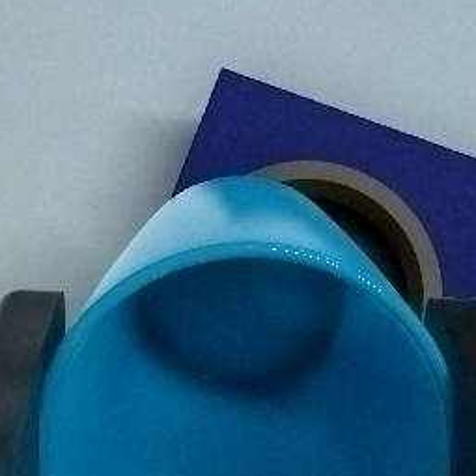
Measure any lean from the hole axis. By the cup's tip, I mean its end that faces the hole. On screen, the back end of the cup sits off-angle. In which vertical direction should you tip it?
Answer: Up

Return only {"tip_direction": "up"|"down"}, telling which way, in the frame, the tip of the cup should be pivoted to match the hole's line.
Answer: {"tip_direction": "down"}

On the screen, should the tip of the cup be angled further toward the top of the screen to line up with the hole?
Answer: No

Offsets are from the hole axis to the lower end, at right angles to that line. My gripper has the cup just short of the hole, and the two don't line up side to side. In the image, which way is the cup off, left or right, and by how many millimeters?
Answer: Left, 10.4 mm

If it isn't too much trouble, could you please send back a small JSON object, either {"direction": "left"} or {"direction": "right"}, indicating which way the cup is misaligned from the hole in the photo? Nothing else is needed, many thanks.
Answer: {"direction": "left"}

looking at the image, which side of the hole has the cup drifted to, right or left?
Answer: left
